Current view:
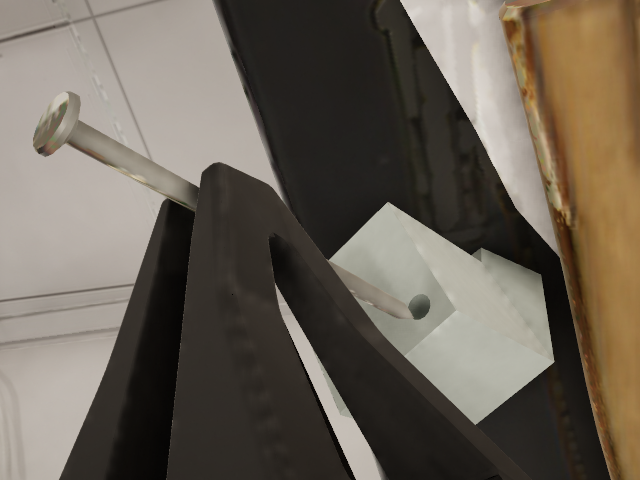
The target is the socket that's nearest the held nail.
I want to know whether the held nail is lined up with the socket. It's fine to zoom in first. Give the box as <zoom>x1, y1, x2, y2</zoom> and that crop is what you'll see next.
<zoom>320, 240, 460, 380</zoom>
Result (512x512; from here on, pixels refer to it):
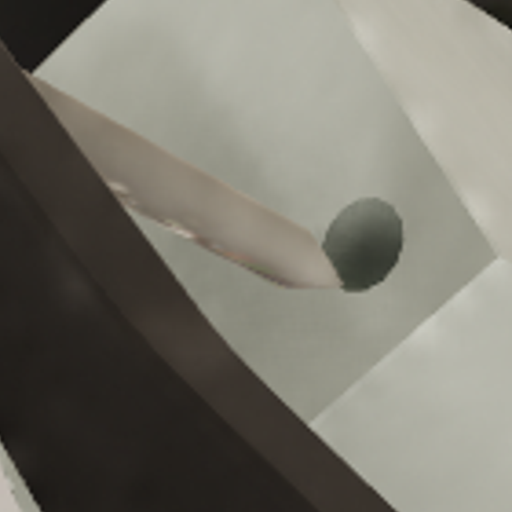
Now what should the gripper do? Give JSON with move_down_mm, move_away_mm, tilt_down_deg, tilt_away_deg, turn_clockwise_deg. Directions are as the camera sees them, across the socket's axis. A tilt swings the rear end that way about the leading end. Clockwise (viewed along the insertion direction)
{"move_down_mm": -2.8, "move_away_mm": 2.7, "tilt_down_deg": 2, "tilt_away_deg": 0, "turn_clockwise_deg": 0}
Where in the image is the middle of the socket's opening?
[362, 244]
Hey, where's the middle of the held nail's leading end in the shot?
[337, 282]
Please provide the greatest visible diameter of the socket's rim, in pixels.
98 px
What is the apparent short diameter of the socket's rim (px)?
76 px
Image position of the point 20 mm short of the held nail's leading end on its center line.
[130, 170]
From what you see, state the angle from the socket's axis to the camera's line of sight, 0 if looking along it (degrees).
40°
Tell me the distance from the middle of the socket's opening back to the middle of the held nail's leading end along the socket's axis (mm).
3.8 mm
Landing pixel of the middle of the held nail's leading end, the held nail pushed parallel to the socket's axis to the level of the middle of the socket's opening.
[373, 300]
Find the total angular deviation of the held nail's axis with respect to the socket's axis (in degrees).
2°
